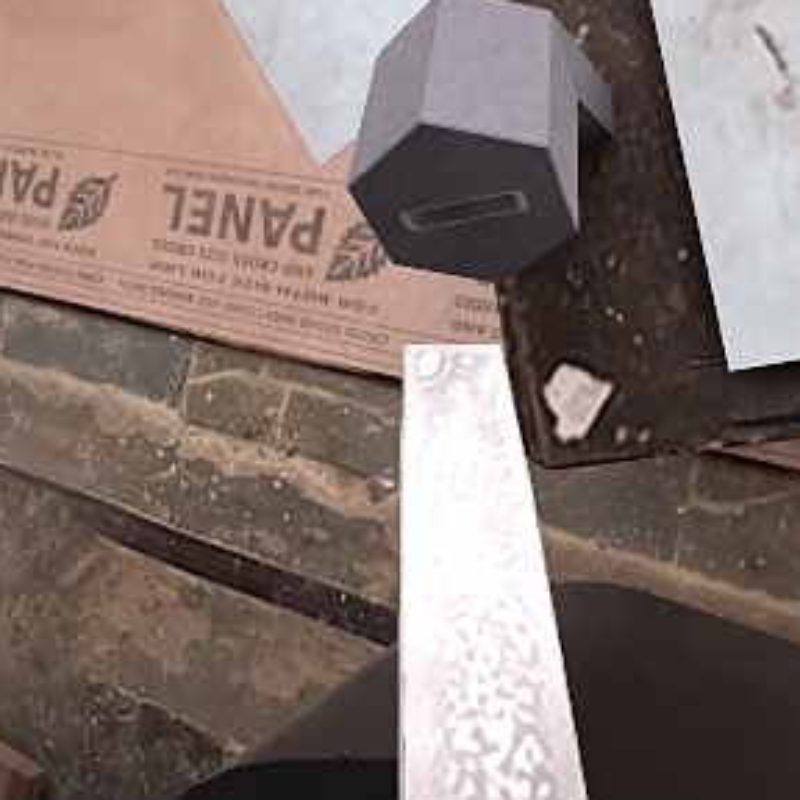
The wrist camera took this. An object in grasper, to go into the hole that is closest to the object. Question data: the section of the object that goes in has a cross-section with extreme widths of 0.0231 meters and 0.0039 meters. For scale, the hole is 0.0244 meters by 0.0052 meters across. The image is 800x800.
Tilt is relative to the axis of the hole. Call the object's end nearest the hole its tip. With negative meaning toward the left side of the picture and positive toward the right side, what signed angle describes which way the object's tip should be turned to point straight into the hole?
+9.6°
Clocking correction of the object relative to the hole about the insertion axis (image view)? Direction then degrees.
CCW 27.0 deg
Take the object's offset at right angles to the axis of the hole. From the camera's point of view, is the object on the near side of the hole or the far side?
The far side.
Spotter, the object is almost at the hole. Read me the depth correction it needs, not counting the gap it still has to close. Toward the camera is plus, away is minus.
+6 mm
